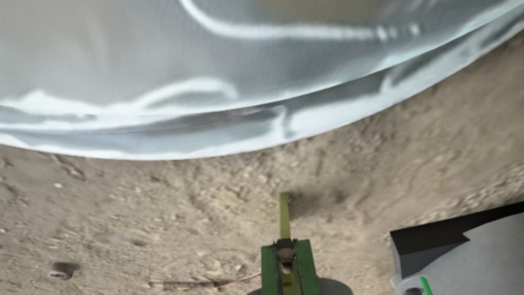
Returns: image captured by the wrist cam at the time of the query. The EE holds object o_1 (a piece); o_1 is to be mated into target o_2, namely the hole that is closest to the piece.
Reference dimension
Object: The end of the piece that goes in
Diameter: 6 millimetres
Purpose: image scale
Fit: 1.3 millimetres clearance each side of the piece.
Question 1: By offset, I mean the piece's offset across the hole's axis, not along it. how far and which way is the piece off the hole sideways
1 mm right
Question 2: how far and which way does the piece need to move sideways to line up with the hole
1 mm left
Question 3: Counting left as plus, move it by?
1 mm
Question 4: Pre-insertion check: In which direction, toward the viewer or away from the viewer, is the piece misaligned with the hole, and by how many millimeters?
Away from the viewer, 4 mm
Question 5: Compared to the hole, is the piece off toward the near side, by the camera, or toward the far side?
Toward the far side, 4 mm.
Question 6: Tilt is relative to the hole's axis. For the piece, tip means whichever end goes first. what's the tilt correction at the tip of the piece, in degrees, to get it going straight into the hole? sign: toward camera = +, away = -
+3.4°
